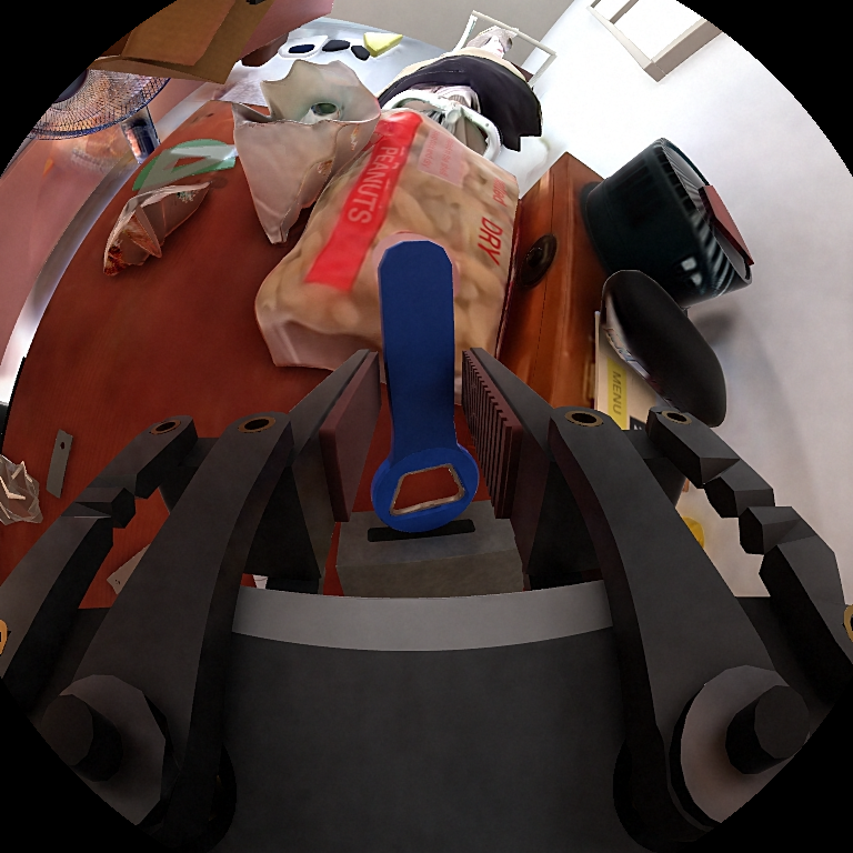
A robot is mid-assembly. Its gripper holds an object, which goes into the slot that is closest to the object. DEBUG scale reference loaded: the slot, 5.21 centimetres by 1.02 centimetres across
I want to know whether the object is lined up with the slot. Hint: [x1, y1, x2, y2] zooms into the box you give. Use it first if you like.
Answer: [250, 140, 780, 670]
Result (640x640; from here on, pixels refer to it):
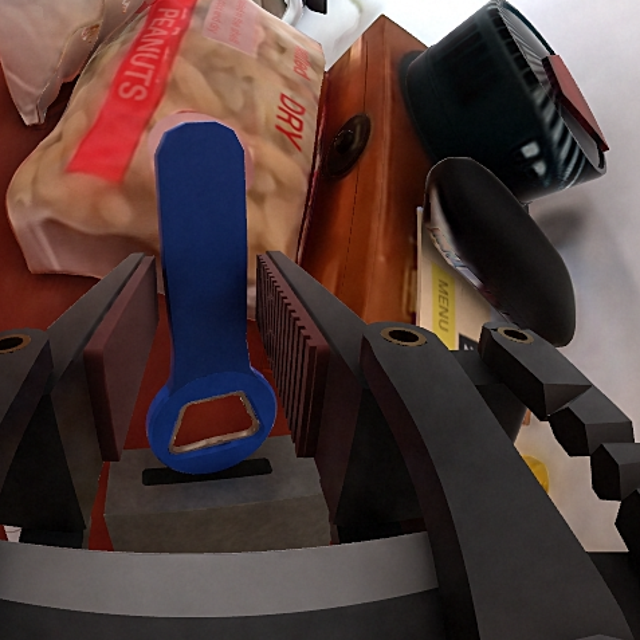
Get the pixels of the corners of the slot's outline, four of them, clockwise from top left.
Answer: (142, 469), (267, 457), (273, 473), (141, 486)
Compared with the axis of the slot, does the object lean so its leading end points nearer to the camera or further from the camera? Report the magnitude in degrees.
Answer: 6° further
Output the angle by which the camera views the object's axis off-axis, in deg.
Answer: 43
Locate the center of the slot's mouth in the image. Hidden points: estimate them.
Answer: (207, 472)
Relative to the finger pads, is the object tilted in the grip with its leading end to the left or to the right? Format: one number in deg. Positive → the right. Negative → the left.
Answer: 2
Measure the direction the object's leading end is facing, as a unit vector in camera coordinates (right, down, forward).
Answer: [0.04, 0.86, 0.50]
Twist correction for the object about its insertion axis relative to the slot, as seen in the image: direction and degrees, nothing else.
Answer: clockwise 11°
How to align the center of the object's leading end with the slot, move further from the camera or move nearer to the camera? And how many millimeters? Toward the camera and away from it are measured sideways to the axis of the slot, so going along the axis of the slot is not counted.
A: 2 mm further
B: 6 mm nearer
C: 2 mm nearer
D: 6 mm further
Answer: C
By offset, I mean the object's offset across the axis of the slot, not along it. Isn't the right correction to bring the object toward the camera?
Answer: Yes
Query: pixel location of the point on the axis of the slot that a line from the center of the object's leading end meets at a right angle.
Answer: (206, 470)
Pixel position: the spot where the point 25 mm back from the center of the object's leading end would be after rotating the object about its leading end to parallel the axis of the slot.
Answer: (214, 416)
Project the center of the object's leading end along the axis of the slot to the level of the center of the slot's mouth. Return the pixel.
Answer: (215, 468)
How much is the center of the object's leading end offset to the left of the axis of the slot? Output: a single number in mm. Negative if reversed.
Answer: -4
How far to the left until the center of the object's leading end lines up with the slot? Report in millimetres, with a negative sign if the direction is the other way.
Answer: 4
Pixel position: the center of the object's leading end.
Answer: (215, 467)
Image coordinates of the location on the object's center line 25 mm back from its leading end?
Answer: (213, 420)
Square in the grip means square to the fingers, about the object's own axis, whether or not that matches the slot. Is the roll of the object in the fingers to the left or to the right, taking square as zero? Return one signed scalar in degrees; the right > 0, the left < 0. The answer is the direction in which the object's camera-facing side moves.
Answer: 17
